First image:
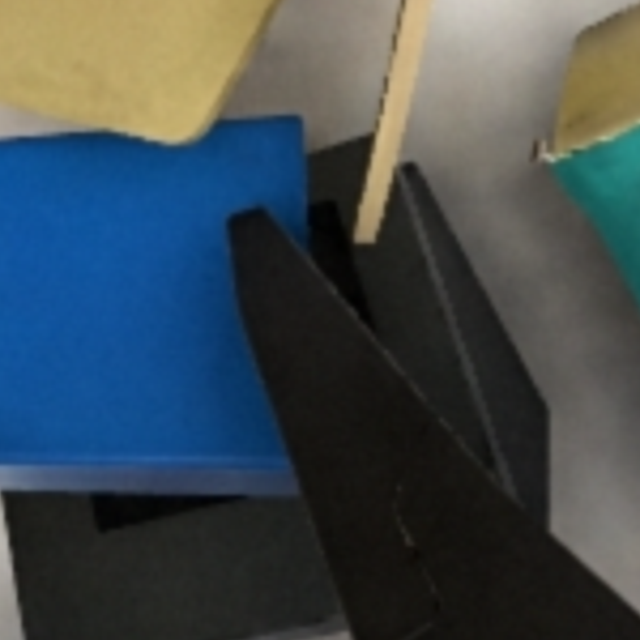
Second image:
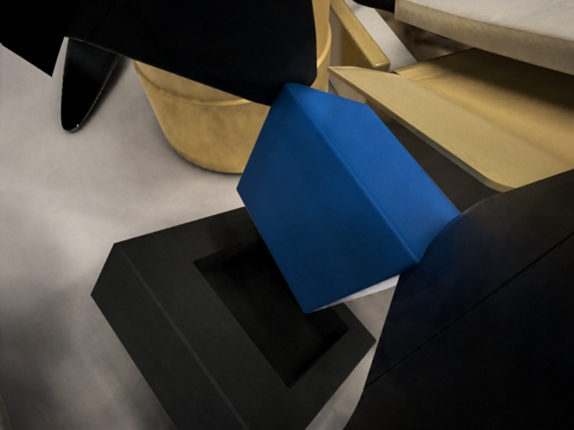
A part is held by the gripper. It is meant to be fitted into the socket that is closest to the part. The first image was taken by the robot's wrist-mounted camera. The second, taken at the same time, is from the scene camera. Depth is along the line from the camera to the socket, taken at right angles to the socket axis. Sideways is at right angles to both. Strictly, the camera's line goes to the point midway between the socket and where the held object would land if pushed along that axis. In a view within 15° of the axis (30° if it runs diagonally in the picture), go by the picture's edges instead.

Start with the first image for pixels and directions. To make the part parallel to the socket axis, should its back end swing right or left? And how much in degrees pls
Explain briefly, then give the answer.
Leading end at [142, 344]
20 mm back along its center line: [87, 308]
If it were straight, that would be at [81, 305]
The difference has a component of 5.8 px right
At about 8.99 px/mm, that's 5.8 / 8.99 = 0.6 mm
Its back end leans asin(0.6 / 20) = 2° that way, so its leading end points left
So: left, 2°

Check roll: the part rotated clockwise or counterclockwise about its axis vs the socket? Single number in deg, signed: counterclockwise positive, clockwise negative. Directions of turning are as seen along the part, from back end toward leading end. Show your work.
Across its leading end, its midline runs from [140, 493] to [144, 208]
Matched to the socket, that would run from [175, 489] to [112, 214]
So it's rolled about 14° clockwise
So: -14

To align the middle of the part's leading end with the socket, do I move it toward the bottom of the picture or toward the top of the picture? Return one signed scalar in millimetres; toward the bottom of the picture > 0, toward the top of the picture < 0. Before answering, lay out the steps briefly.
Leading end at [142, 344], socket at [217, 363]
Gap along the axis ≈ 24.3 mm
Pushed straight in, it lands at [201, 382]
Its miss has a component of 17.8 px toward the bottom of the picture
Scale that way ≈ 7.62 px/mm
Offset = 17.8 / 7.62 = 2.3 mm
So: -2.3

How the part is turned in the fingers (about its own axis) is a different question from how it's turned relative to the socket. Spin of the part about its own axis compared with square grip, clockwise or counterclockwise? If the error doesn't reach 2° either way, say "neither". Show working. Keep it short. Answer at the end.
Across its leading end, its midline runs from [140, 493] to [144, 208]
Square in the fingers, that would run from [178, 489] to [110, 214]
So it's rolled about 15° clockwise
So: clockwise

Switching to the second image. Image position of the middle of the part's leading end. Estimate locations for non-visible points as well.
[313, 241]

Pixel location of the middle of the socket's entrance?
[276, 297]

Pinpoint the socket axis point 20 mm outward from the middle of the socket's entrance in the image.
[314, 257]

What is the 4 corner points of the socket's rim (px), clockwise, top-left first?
[191, 261], [267, 231], [350, 328], [289, 390]

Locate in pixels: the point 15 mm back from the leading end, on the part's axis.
[348, 203]

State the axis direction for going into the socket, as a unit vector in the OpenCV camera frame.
[-0.52, 0.66, 0.54]

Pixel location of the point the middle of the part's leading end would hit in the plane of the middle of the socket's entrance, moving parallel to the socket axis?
[266, 292]

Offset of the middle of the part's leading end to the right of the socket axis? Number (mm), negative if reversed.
-3.1

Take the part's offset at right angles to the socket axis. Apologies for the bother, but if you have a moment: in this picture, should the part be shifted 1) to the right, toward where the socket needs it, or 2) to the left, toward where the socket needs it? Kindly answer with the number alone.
1

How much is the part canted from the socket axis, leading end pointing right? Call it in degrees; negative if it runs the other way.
-1
